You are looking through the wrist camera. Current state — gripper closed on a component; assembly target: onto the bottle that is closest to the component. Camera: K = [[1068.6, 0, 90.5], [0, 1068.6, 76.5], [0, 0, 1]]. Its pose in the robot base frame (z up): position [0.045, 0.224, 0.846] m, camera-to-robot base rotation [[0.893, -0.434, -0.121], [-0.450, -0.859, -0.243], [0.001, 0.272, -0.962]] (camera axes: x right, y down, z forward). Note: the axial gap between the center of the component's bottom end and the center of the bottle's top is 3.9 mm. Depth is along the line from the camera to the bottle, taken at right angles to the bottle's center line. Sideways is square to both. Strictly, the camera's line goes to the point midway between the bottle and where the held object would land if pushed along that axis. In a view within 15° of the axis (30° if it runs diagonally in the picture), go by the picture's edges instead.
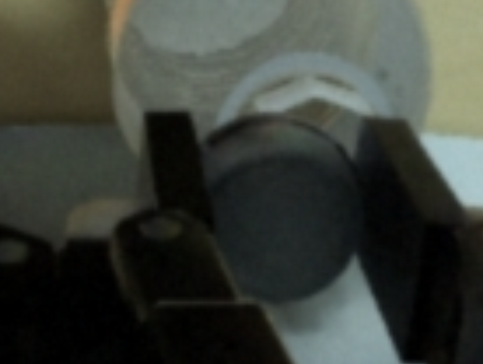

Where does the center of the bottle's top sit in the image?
[315, 160]
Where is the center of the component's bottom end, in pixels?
[267, 201]
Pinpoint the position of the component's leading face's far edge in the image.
[305, 277]
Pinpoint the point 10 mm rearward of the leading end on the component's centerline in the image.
[278, 225]
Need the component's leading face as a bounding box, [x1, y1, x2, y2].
[176, 112, 358, 286]
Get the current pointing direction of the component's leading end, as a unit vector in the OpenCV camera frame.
[-0.01, -0.26, 0.97]
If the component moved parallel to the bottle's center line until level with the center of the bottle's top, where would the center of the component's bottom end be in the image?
[263, 192]
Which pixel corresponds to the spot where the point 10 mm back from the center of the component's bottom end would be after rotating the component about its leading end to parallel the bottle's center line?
[277, 226]
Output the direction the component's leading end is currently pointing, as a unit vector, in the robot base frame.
[-0.01, -0.01, -1.00]
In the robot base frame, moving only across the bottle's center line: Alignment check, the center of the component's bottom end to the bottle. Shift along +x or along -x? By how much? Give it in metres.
+x, 0.0098 m
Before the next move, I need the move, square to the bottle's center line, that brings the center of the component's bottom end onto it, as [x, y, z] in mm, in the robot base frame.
[9.8, 1.2, 0.0]
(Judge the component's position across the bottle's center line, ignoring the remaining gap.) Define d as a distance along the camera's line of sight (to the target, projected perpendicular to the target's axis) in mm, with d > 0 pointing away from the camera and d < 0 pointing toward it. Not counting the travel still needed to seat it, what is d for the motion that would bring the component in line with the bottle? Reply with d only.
-1.1
